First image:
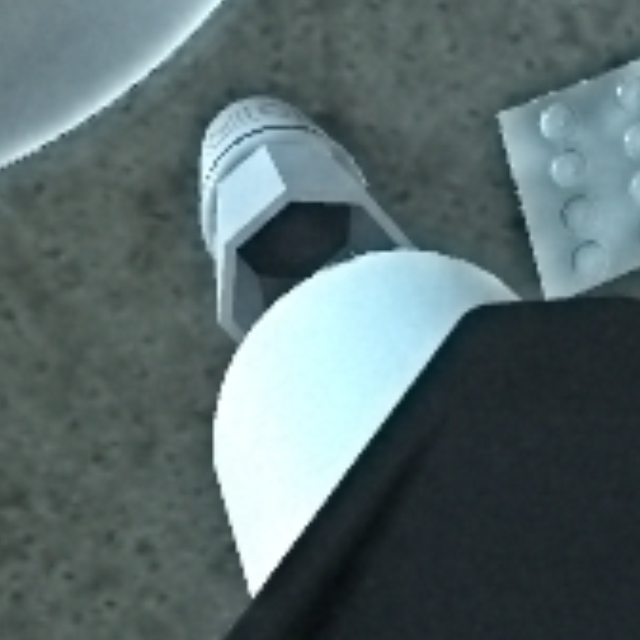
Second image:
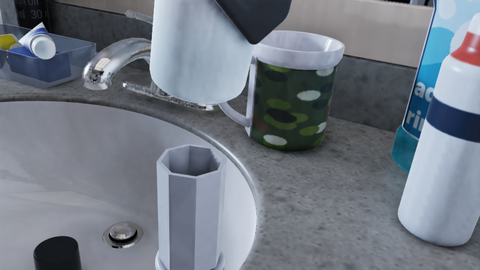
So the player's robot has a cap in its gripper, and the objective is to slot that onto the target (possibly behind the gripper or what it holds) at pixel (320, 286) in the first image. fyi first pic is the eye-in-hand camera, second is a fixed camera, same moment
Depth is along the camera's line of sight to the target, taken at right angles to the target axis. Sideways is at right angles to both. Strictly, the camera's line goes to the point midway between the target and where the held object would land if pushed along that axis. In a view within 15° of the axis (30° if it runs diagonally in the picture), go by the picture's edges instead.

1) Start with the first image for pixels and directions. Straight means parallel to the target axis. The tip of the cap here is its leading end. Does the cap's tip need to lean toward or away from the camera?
It needs to lean away from the camera.
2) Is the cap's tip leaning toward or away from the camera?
It's leaning toward the camera.
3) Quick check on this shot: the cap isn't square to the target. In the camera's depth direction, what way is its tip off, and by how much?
Toward the camera, 12°
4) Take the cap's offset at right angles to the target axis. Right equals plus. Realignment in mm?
-0.6 mm
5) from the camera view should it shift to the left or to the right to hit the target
to the left
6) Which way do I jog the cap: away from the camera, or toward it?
toward
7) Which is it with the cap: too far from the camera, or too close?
Too far from the camera, 2.7 mm.
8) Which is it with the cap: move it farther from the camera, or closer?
Move it closer to the camera, 2.7 mm.
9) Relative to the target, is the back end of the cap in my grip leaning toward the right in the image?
Yes
